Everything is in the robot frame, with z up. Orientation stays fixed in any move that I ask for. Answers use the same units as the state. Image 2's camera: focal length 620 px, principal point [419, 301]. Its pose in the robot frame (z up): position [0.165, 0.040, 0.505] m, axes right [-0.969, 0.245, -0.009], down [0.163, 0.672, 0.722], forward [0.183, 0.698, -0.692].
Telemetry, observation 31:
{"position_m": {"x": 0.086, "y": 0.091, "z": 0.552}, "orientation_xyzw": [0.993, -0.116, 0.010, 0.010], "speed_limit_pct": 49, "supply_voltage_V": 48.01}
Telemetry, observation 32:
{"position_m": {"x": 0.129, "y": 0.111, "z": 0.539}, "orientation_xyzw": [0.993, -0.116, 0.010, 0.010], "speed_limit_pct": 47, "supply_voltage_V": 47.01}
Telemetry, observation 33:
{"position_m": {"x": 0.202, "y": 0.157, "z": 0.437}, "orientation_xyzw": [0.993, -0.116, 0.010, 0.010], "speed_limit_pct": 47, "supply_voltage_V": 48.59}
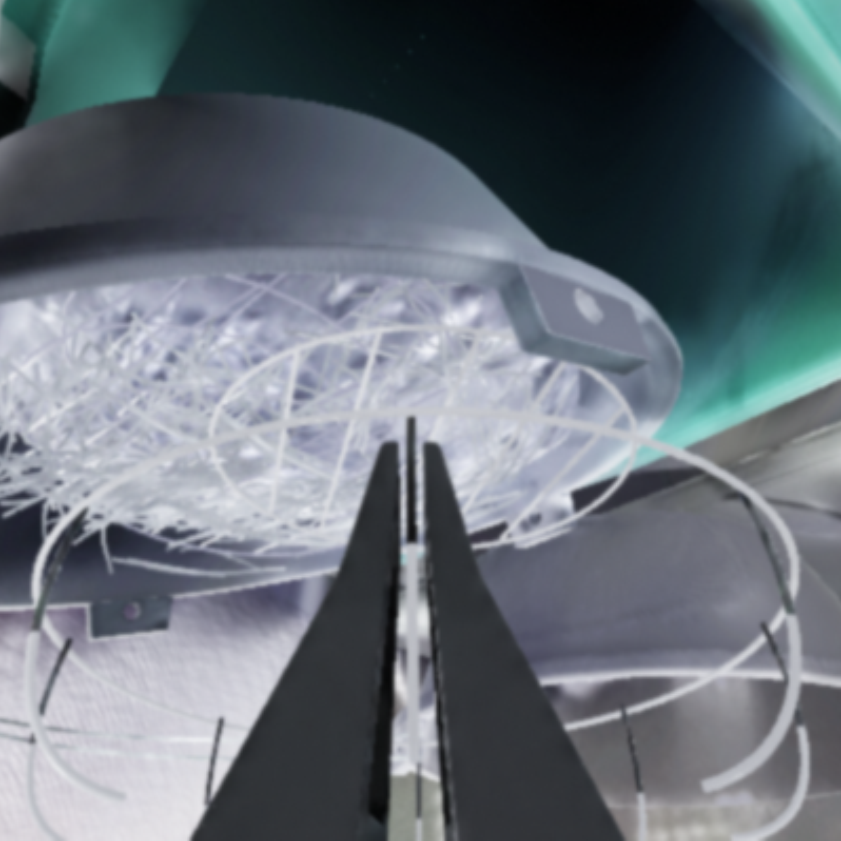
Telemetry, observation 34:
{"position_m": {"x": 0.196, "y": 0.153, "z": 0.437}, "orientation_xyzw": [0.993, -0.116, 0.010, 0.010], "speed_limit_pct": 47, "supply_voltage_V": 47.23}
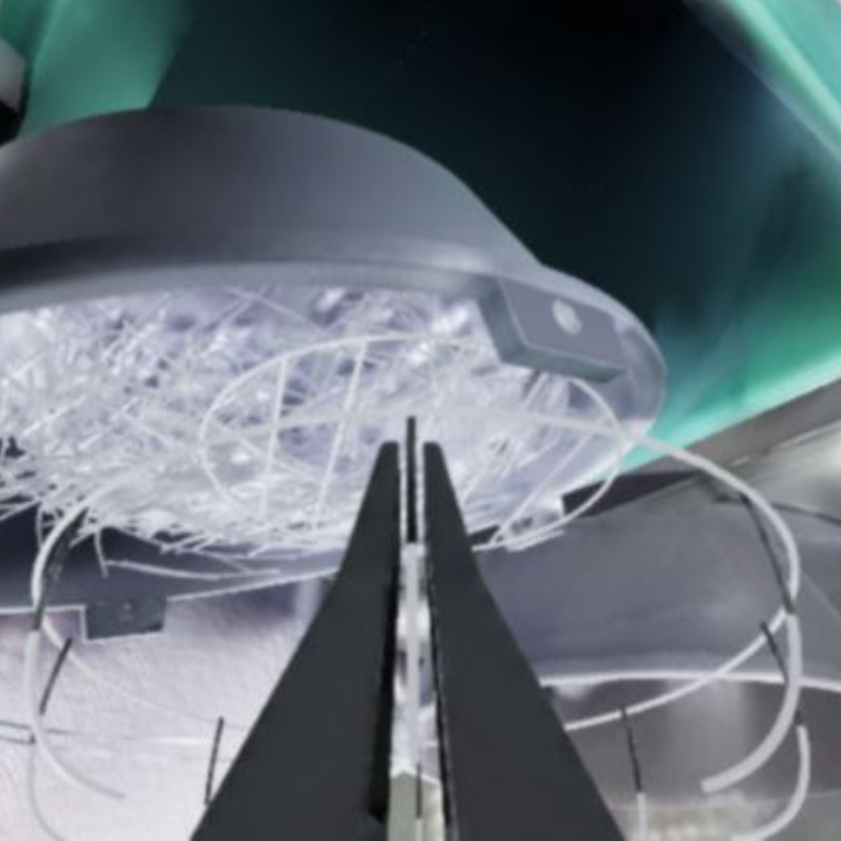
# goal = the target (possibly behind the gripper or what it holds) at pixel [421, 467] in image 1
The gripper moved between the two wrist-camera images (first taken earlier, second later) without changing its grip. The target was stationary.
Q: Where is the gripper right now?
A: {"x": 0.196, "y": 0.153, "z": 0.437}

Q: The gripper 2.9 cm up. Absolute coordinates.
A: {"x": 0.196, "y": 0.153, "z": 0.466}
